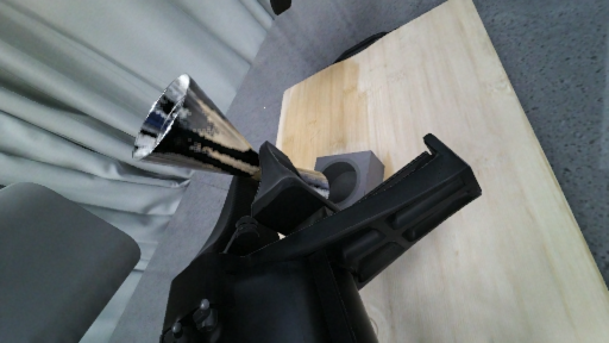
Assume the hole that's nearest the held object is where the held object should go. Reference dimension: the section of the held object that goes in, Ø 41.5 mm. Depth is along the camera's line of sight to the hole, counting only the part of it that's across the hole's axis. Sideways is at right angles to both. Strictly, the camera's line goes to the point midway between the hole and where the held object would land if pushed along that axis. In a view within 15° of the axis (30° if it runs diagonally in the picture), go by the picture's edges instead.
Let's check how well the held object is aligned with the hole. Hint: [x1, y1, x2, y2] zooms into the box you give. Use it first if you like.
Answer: [80, 63, 360, 343]
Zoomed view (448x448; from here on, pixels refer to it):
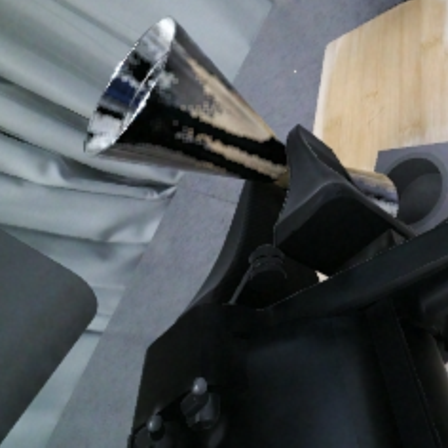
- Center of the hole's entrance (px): [408, 190]
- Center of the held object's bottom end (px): [362, 211]
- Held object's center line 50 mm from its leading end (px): [287, 170]
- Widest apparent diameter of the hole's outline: 73 px
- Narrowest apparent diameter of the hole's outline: 57 px
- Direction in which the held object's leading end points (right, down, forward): [0.61, 0.39, 0.69]
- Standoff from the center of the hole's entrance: 40 mm
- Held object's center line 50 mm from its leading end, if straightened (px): [288, 167]

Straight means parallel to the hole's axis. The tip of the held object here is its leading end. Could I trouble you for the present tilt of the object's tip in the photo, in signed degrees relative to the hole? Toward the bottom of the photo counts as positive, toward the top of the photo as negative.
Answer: -2°

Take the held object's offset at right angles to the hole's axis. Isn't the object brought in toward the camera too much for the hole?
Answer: Yes
